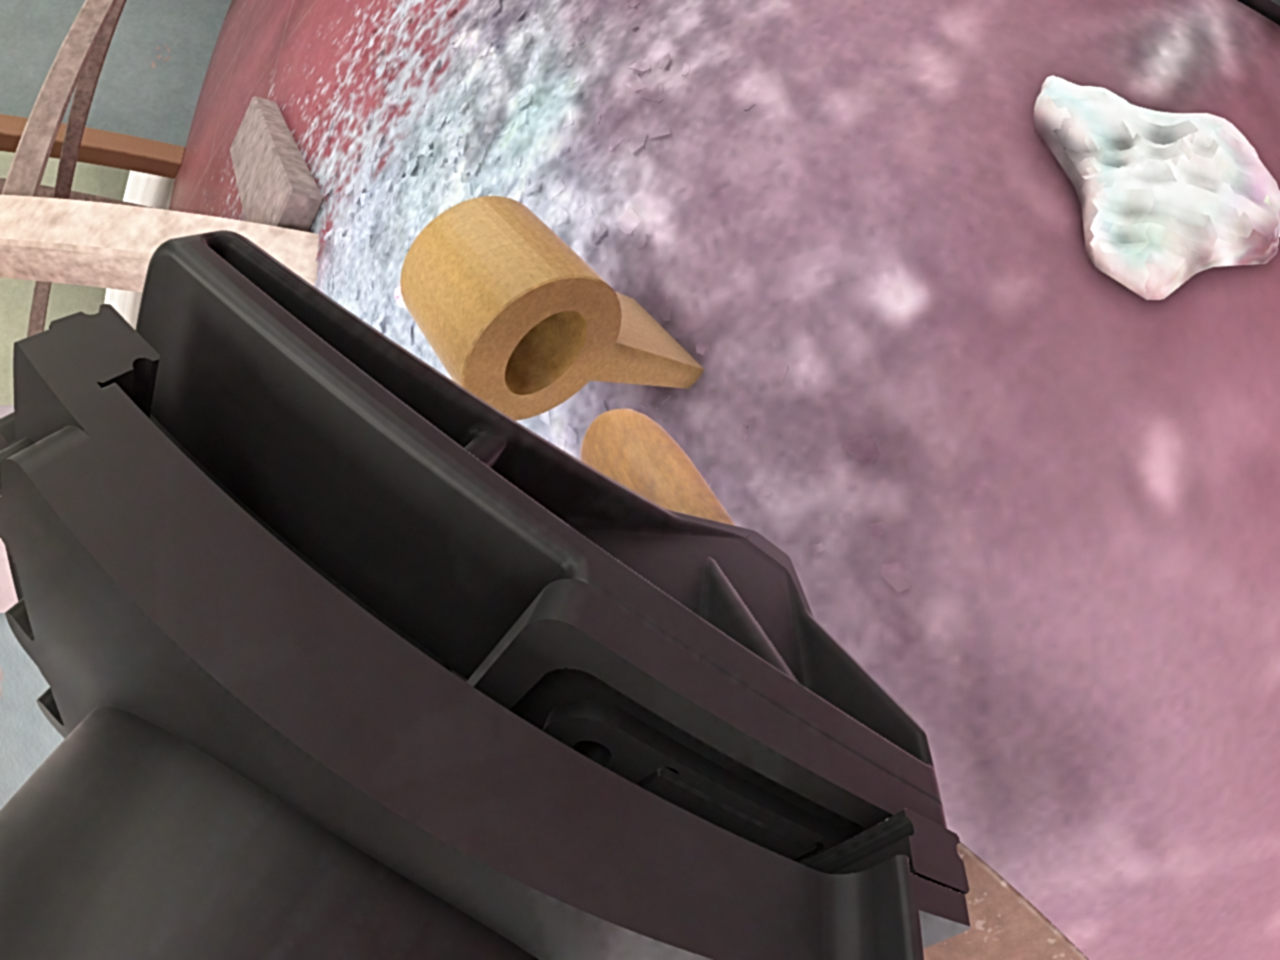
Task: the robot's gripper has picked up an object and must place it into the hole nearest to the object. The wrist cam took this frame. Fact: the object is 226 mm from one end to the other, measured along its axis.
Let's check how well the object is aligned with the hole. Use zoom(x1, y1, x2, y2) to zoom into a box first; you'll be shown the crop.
zoom(460, 270, 740, 550)
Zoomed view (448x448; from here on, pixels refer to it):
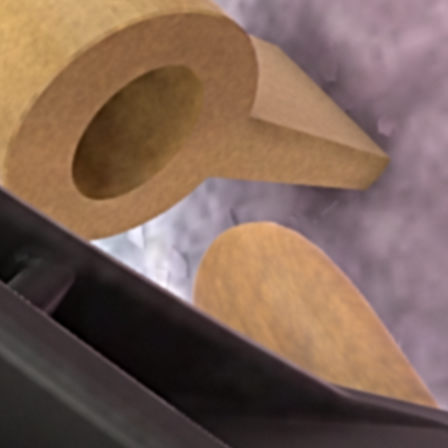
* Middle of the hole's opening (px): (138, 134)
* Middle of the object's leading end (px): (226, 243)
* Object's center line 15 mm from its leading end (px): (263, 304)
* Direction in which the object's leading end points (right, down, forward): [-0.44, -0.72, 0.54]
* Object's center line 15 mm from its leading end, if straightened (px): (277, 304)
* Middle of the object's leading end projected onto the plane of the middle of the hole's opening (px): (145, 144)
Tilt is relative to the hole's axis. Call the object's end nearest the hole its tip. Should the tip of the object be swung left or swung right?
It should be swung left.
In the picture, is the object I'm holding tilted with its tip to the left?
No
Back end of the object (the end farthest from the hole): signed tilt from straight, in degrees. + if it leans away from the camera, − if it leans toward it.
-11°
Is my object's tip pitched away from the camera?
Yes.
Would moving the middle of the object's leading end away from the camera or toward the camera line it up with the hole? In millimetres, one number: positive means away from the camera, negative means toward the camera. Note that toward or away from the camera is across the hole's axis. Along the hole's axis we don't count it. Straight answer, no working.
-3.5
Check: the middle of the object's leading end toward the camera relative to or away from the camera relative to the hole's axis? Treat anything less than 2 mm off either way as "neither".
Away
